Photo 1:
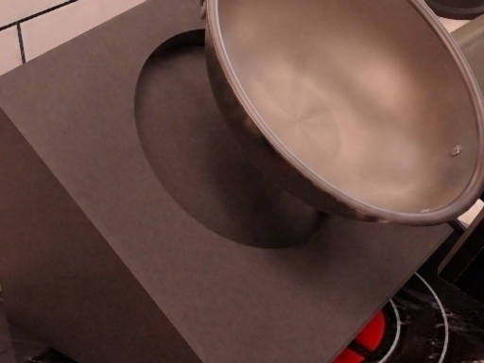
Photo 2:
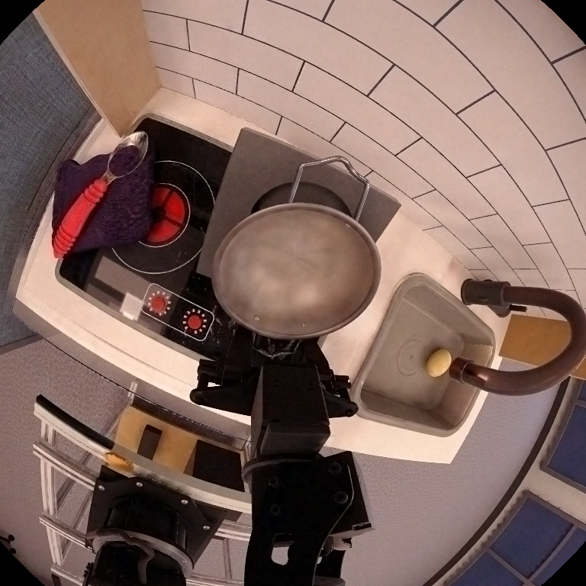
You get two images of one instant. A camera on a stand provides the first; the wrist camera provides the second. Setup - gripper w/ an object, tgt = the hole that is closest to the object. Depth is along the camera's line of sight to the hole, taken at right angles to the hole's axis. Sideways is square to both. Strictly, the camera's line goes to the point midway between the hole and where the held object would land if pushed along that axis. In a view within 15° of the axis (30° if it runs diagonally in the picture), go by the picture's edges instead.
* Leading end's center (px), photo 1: x=295, y=122
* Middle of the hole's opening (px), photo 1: x=246, y=134
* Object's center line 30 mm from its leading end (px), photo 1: x=358, y=66
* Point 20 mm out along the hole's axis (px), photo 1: x=280, y=103
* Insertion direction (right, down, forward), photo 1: [-0.51, 0.42, 0.75]
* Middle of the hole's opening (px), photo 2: x=300, y=233
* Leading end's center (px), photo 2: x=294, y=255
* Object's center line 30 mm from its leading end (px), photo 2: x=297, y=284
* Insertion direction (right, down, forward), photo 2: [0.05, -0.64, 0.77]
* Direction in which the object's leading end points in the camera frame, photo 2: [-0.04, -0.65, 0.76]
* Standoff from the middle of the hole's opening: 20.0 mm
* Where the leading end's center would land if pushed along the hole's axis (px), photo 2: x=296, y=241
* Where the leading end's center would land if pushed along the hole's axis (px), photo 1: x=260, y=152
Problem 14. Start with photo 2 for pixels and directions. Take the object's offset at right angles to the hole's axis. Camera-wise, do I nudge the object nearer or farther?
nearer
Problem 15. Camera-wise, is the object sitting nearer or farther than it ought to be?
farther
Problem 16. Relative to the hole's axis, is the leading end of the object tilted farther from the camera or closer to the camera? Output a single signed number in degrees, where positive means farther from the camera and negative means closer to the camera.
-0.5
